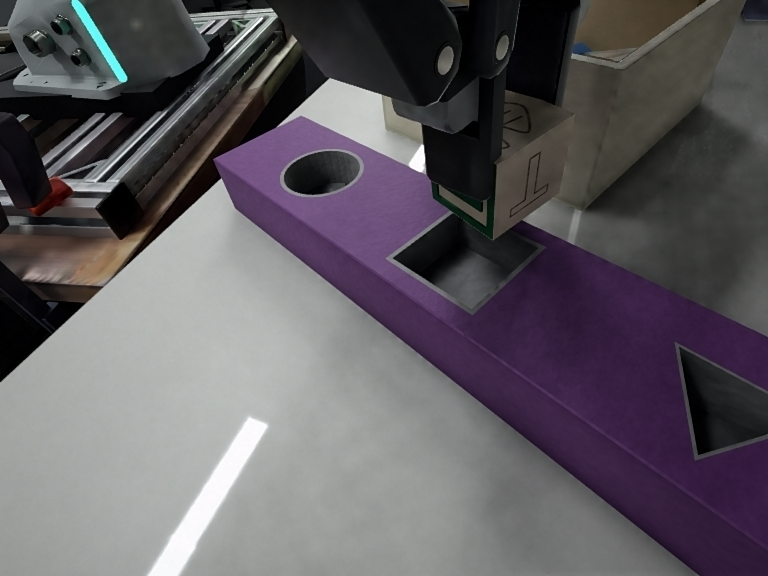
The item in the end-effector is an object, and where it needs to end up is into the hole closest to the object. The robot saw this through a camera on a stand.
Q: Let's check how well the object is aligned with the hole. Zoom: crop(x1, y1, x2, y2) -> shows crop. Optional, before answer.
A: crop(310, 40, 670, 400)
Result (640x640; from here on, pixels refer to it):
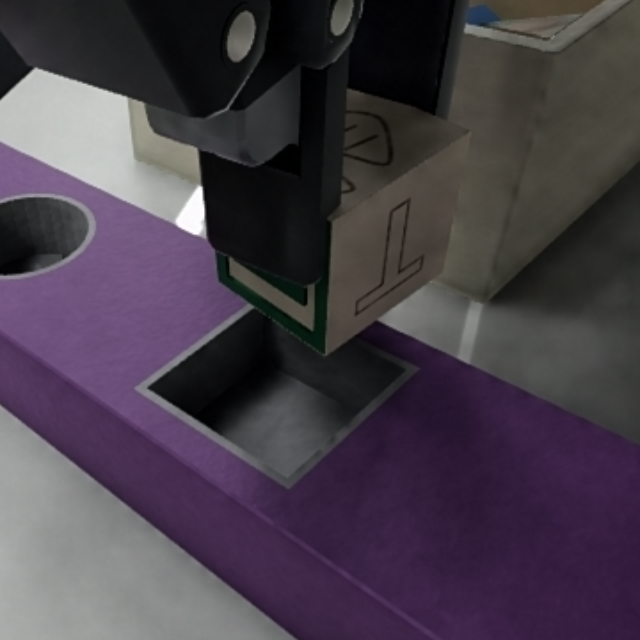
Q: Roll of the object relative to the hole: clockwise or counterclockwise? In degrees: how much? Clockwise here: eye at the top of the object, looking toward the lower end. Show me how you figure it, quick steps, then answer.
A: Across its lower end, its midline runs from (274, 244) to (385, 315)
Matched to the hole, that would run from (267, 249) to (392, 309)
So it's rolled about 8° clockwise
So: 8° clockwise
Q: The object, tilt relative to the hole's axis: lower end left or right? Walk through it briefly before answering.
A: Lower end at (326, 277)
10 mm back along its center line: (329, 235)
If it were straight, that would be at (331, 232)
The difference has a component of 2.1 px left
At about 5.65 px/mm, that's 2.1 / 5.65 = 0.4 mm
Its top leans asin(0.4 / 10) = 2° that way, so its lower end points right
So: right
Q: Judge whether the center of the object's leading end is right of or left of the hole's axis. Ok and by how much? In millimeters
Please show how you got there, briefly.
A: Lower end at (326, 277), hole at (274, 378)
Gap along the axis ≈ 10.9 mm
Pushed straight in, it lands at (322, 322)
Its miss has a component of 42.6 px right
Scale that way ≈ 5.2 px/mm
Offset = 42.6 / 5.2 = 8.2 mm
So: 8.2 mm right
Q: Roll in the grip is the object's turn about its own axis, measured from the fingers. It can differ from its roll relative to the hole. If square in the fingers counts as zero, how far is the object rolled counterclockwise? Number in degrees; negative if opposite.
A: -12
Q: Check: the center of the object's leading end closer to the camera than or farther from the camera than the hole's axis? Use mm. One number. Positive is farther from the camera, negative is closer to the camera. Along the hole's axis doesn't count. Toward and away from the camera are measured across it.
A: 17.3
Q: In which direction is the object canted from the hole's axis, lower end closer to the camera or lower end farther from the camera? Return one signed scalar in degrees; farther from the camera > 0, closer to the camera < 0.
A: 5
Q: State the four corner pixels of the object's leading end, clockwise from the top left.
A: (217, 281), (328, 209), (442, 274), (324, 358)
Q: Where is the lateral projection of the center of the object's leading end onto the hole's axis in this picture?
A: (277, 334)
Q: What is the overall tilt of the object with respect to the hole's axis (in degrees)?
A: 6
